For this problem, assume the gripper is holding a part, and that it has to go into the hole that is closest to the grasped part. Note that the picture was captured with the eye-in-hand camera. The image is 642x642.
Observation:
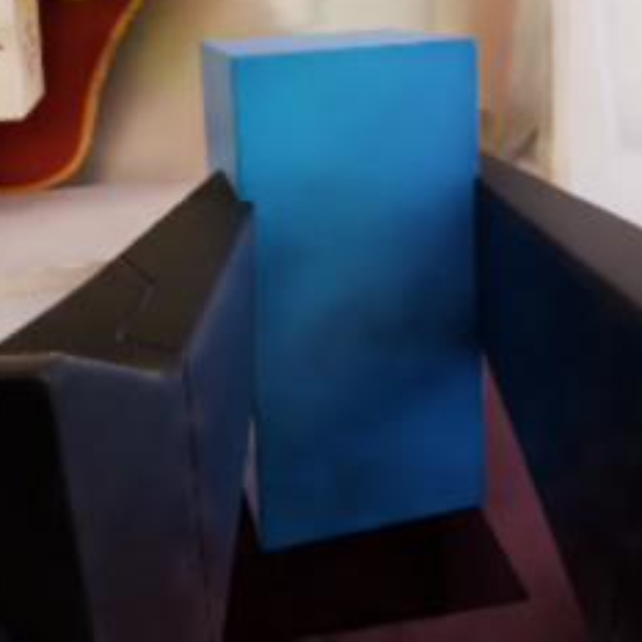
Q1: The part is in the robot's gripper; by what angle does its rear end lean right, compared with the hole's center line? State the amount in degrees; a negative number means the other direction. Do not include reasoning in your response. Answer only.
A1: 1
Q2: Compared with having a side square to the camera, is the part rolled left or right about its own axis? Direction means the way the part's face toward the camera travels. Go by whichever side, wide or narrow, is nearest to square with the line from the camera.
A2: Right
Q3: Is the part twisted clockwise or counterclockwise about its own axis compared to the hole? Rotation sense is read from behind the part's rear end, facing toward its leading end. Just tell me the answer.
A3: Counterclockwise
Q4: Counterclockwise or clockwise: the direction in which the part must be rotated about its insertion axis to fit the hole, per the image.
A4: clockwise
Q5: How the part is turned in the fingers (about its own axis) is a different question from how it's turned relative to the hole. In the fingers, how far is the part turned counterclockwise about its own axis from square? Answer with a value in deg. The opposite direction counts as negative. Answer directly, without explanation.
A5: 12
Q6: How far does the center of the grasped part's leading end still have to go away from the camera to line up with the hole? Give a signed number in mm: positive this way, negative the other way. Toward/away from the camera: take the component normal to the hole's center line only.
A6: -11.4
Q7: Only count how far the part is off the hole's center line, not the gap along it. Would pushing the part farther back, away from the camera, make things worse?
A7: Yes
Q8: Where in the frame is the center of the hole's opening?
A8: (345, 519)
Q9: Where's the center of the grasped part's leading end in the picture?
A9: (343, 460)
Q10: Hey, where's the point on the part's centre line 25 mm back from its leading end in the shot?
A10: (335, 289)
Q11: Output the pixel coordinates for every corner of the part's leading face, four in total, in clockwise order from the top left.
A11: (224, 424), (402, 392), (488, 504), (262, 554)
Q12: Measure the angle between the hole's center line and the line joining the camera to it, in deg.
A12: 54°
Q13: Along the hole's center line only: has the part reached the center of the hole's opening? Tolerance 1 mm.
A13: Yes
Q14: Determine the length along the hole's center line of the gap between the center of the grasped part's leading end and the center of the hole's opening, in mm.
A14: 0.6 mm
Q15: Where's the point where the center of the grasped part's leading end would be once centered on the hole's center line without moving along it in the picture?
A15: (345, 515)
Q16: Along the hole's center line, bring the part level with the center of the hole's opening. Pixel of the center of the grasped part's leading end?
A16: (343, 464)
